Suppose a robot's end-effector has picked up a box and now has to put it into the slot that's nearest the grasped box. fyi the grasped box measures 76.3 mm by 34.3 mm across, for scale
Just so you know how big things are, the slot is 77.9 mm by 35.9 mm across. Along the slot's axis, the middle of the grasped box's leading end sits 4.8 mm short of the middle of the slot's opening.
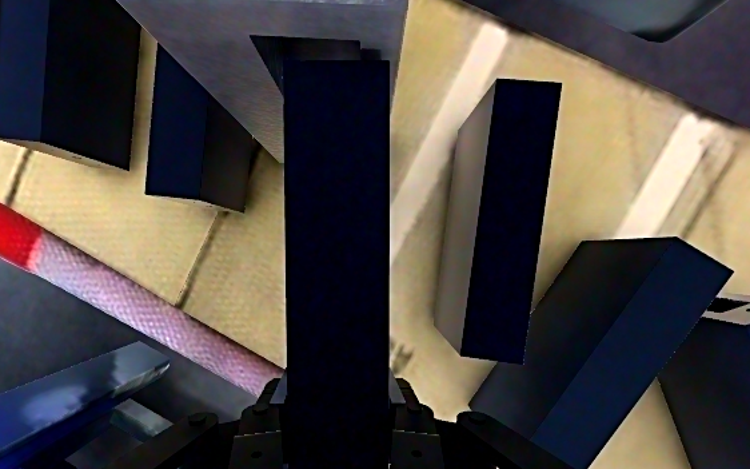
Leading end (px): [336, 109]
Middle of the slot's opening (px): [321, 96]
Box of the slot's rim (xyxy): [248, 34, 364, 132]
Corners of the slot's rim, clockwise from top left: [248, 34], [360, 40], [364, 132], [300, 127]
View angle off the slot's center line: 66 degrees
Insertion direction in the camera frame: [0.11, -0.99, -0.04]
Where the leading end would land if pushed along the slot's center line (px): [337, 98]
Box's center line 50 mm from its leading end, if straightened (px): [324, 224]
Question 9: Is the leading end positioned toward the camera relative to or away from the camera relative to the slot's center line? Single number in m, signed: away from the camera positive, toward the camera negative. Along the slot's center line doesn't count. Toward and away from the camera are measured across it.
-0.0008
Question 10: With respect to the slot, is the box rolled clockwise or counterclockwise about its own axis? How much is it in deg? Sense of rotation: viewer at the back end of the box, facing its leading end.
Clockwise, 6 degrees
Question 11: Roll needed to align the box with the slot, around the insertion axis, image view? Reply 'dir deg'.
ccw 6
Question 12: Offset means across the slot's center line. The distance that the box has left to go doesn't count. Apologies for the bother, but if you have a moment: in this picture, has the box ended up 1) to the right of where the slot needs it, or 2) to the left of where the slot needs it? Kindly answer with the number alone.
1
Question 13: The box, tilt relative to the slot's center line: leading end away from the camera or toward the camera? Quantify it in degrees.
0 degrees
